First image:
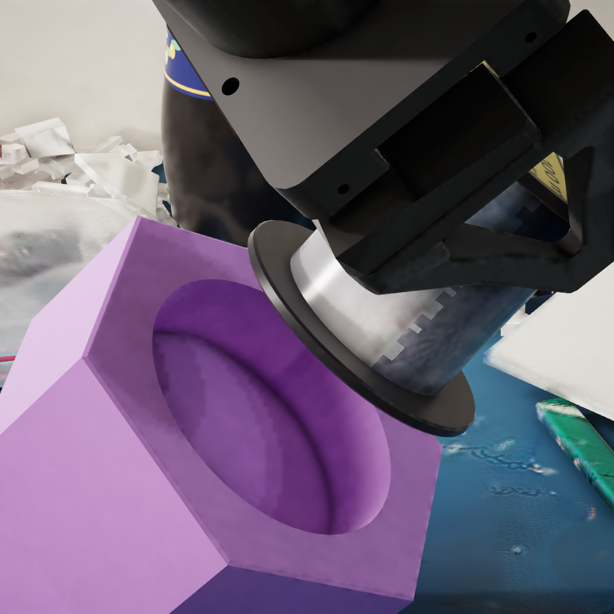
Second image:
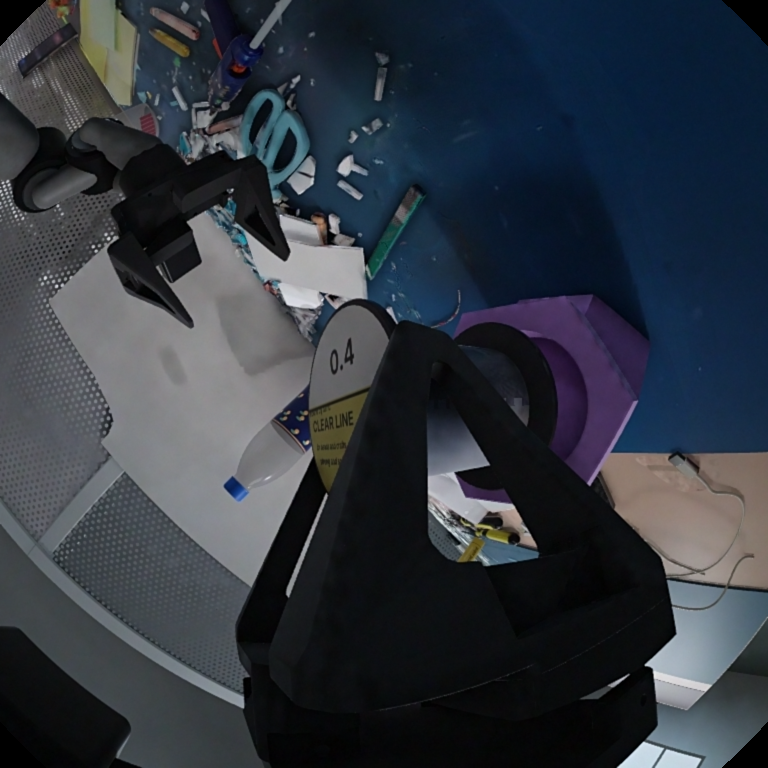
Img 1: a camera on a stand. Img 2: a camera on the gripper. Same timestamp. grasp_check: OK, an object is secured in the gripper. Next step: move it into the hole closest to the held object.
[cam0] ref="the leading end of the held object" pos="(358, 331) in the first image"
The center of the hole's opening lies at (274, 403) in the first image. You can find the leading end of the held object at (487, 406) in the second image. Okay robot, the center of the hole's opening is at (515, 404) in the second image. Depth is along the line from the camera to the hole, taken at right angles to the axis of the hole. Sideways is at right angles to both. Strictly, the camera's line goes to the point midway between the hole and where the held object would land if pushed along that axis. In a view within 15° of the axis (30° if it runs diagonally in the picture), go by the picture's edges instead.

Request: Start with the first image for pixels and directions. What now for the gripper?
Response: Swing the object's rear end 5° down in the image and 14° towards the camera, pivoting on its leading end. Then guide it straight in.
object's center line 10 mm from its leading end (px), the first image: (386, 301)
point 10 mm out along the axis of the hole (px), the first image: (300, 381)
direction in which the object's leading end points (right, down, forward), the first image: [-0.64, 0.69, 0.32]
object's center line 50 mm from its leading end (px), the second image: (381, 410)
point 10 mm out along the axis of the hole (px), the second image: (507, 405)
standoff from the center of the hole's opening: 32.3 mm
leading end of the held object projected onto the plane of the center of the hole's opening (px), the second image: (517, 405)
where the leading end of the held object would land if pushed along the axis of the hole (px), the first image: (273, 405)
